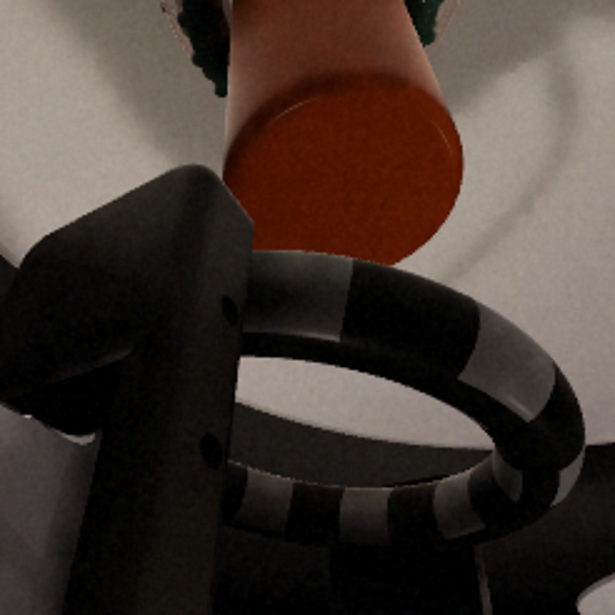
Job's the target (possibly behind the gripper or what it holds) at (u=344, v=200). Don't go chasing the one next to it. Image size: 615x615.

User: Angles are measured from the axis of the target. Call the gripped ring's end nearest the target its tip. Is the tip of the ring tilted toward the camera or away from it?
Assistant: toward
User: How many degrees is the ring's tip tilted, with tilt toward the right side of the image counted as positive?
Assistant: 13°
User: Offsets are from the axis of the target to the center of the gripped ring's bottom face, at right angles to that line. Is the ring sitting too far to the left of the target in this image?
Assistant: Yes
